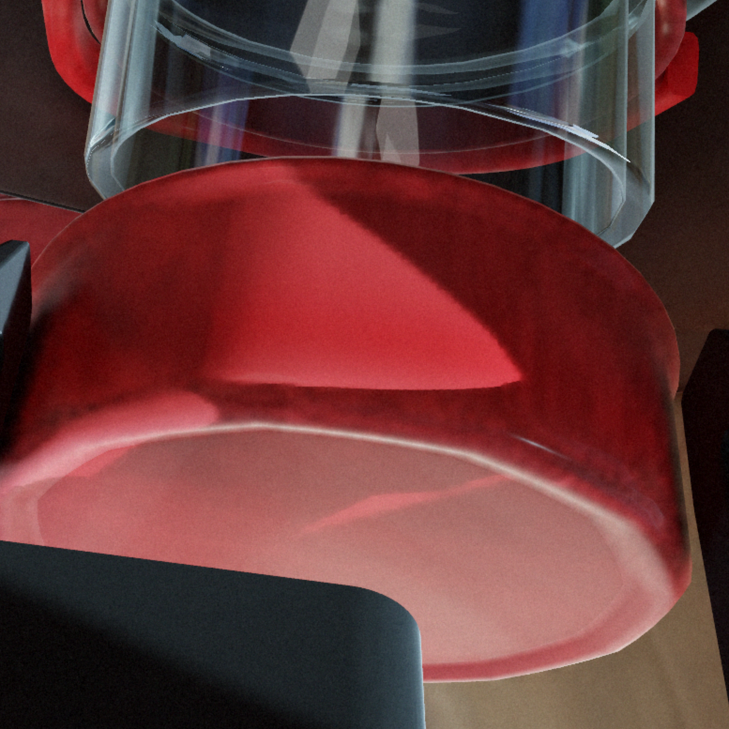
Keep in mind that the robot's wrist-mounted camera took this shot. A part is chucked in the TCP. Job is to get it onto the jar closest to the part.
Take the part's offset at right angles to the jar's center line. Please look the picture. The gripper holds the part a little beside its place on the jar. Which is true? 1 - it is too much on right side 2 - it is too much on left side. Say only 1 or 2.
2
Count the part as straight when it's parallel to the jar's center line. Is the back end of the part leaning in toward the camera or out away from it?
toward
